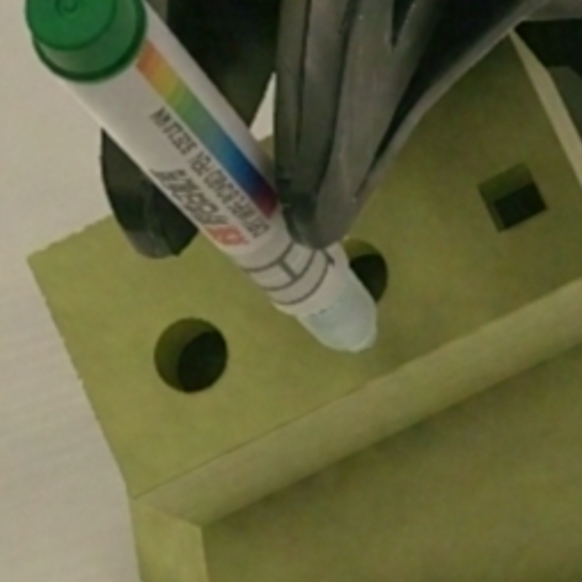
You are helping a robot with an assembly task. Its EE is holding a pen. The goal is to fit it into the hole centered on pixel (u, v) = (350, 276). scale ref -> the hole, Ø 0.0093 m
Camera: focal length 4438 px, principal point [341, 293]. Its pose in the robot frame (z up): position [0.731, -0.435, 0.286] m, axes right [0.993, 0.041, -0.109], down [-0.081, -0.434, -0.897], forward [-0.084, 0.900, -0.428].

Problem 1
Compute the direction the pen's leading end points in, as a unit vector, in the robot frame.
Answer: [0.11, 0.76, -0.64]
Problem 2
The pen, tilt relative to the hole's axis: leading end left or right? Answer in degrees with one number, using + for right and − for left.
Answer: 0
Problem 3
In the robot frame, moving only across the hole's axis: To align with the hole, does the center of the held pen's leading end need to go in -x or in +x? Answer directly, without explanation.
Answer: -x
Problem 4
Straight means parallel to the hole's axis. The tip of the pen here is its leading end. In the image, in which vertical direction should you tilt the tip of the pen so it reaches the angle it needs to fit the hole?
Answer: Up
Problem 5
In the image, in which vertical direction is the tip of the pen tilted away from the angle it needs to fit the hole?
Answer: Down
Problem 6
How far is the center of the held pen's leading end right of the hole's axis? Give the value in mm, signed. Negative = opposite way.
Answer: 2
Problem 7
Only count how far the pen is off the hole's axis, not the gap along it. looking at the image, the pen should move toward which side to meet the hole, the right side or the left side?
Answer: the left side
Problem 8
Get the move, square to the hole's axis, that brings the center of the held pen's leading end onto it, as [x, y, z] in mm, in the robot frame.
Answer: [-1.6, 4.9, 6.8]
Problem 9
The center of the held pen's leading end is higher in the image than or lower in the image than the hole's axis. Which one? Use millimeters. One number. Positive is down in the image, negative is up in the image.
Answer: 8
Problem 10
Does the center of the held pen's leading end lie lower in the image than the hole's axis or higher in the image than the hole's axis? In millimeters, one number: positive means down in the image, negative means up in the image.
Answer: 8
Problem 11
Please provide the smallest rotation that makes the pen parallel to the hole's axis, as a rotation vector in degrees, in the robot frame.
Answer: [5, -1, 0]
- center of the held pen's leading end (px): [365, 341]
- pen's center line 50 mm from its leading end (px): [272, 236]
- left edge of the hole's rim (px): [312, 277]
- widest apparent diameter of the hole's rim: 77 px
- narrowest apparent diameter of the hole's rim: 74 px
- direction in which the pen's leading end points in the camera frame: [0.21, 0.24, 0.95]
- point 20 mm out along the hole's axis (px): [315, 250]
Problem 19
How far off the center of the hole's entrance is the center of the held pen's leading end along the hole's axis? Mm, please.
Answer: Hard to tell from nearly end-on: about 0 to 41 mm. A look from the side would help.
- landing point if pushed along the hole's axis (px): [368, 344]
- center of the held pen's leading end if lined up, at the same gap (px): [347, 274]
